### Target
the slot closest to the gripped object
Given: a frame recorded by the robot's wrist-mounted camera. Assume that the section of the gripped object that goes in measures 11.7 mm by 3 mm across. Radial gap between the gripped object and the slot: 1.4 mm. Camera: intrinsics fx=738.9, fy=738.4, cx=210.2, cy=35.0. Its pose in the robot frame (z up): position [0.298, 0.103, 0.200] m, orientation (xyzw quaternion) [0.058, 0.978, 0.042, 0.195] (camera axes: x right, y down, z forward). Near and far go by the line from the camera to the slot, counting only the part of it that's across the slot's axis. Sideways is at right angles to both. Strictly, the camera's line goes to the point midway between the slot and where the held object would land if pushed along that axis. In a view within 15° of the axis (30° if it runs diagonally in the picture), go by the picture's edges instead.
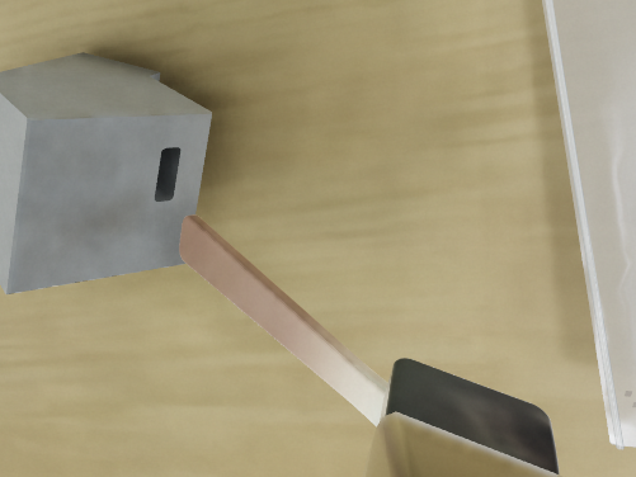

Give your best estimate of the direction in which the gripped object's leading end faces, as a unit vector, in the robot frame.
[0.79, -0.25, -0.56]
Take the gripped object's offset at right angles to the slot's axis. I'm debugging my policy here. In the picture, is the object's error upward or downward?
Downward
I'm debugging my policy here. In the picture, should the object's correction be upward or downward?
Upward
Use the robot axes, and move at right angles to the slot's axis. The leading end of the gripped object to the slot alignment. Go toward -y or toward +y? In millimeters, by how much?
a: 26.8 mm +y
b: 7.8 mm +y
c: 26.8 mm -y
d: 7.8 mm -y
d
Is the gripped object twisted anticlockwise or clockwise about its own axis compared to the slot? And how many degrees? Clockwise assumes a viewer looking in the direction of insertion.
2 deg anticlockwise
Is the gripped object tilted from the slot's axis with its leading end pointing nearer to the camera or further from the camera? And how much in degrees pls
0 deg
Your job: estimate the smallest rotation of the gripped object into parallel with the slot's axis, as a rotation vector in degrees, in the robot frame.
[0, 0, 0]
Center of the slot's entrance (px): [167, 174]
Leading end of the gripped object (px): [184, 233]
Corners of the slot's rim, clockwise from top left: [162, 148], [181, 147], [172, 200], [153, 202]
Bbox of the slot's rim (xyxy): [153, 147, 181, 202]
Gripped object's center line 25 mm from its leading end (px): [246, 286]
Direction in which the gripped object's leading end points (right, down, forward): [-0.54, -0.23, 0.81]
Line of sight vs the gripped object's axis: 42 deg
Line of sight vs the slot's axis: 39 deg
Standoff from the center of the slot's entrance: 14.7 mm
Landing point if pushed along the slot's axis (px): [154, 207]
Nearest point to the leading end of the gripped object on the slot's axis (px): [198, 198]
